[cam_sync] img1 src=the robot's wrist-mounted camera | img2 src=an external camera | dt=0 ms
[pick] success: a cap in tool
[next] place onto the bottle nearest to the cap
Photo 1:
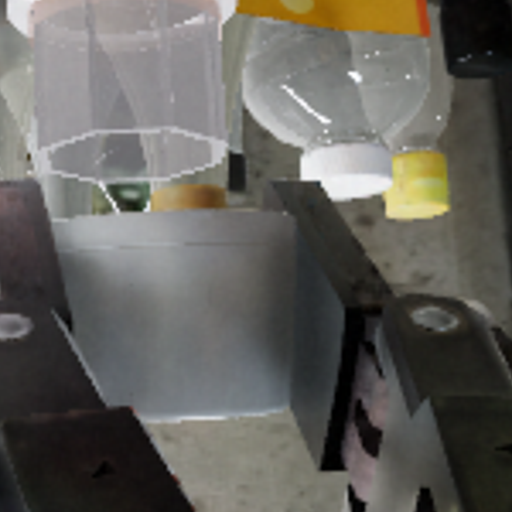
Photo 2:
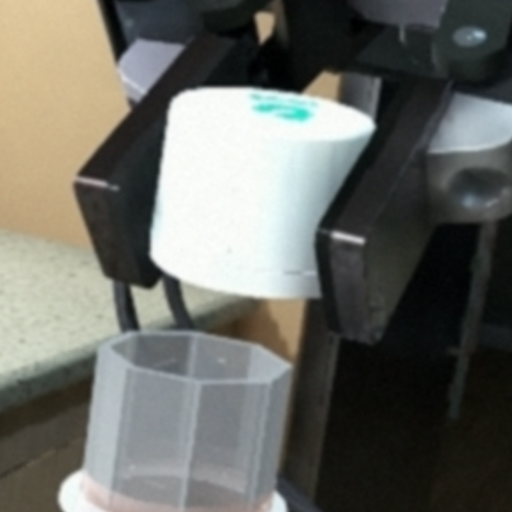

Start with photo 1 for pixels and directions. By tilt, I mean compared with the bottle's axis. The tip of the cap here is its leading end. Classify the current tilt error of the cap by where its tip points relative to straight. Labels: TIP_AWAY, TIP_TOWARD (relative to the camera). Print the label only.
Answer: TIP_TOWARD
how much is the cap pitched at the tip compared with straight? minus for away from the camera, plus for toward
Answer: +8°
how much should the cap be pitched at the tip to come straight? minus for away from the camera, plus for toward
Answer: -8°
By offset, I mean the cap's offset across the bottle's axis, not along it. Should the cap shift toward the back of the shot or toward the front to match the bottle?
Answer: Toward the back
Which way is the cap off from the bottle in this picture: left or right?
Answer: right
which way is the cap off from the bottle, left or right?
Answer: right
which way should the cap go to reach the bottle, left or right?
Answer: left
